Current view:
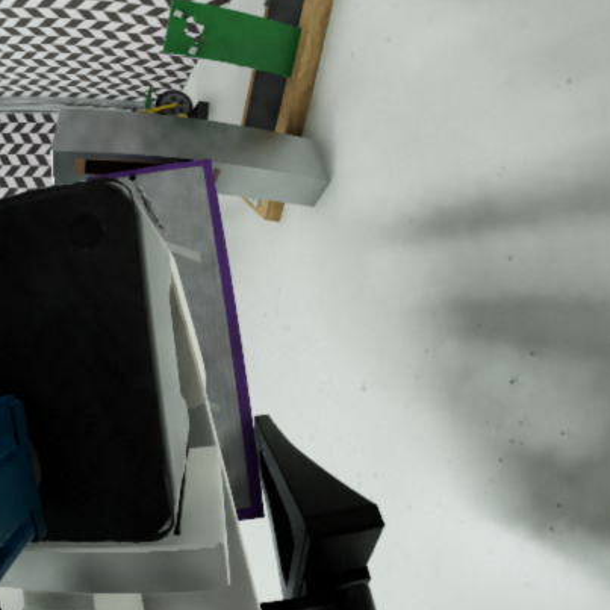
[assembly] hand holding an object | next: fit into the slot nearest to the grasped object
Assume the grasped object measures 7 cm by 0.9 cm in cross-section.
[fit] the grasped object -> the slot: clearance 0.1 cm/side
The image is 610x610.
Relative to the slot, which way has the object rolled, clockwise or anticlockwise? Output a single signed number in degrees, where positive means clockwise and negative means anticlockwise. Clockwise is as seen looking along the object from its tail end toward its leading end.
-18
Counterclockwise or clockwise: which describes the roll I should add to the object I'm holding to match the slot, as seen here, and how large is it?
Clockwise, 18°.
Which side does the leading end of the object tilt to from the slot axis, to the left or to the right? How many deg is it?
Left, 1°
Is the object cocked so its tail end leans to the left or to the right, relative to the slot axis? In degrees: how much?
Right, 1°
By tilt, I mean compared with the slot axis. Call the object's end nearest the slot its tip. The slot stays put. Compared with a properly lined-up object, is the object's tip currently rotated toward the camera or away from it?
The tip is rotated 5° toward the camera.
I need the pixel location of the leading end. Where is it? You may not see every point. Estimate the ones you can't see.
x=148, y=172
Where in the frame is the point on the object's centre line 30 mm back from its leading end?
x=151, y=214
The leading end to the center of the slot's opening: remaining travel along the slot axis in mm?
4.2 mm
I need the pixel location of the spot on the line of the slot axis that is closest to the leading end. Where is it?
x=148, y=174
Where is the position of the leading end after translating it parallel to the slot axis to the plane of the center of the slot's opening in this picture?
x=148, y=167
